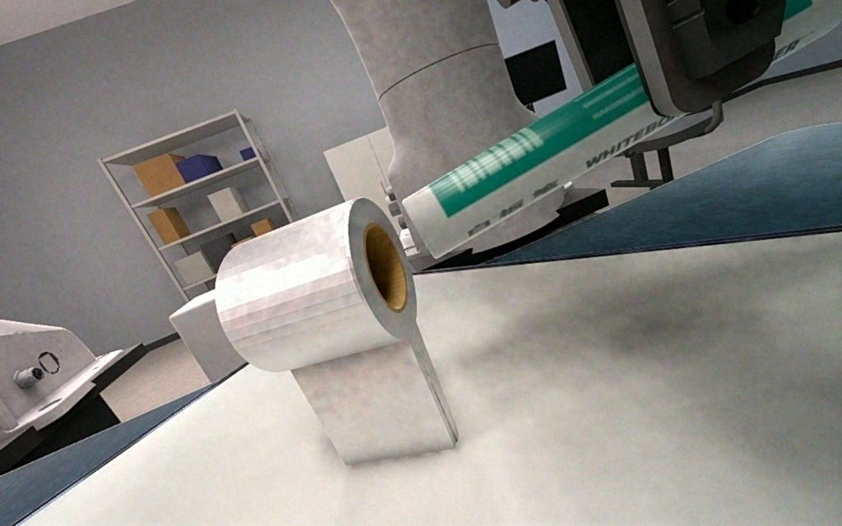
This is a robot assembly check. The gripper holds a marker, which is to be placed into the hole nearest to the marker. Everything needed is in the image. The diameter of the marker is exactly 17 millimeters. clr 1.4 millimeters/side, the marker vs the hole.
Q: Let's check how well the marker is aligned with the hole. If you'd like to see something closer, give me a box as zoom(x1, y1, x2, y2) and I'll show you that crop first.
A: zoom(300, 0, 730, 430)
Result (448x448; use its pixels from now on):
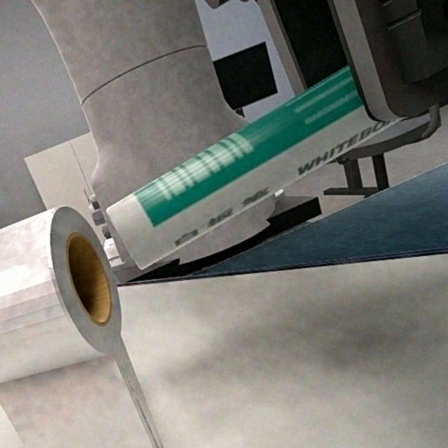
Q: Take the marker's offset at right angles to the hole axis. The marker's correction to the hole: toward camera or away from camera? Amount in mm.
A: Toward camera, 10.5 mm.
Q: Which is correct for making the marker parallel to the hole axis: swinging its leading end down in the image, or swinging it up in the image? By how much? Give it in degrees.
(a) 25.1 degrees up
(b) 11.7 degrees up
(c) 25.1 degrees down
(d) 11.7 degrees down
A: b
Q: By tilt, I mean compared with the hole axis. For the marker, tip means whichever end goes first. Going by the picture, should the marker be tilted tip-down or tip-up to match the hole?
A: tip-up
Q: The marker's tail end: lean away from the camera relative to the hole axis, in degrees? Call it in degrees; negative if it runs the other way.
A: 11.7
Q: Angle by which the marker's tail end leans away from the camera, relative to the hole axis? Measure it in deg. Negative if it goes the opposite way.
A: 11.7
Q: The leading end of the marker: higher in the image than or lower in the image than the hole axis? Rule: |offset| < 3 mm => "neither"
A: Higher
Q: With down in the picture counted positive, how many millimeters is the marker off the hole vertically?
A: -6.0 mm
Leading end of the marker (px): (123, 240)
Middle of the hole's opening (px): (91, 278)
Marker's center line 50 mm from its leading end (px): (309, 131)
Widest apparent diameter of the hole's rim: 90 px
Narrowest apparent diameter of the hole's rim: 32 px
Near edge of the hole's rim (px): (74, 285)
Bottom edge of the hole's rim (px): (105, 320)
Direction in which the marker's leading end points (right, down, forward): [-0.86, 0.50, 0.08]
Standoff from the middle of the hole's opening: 7.1 mm
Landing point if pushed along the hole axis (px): (97, 249)
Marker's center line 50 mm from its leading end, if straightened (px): (345, 163)
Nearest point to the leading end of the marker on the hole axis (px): (120, 268)
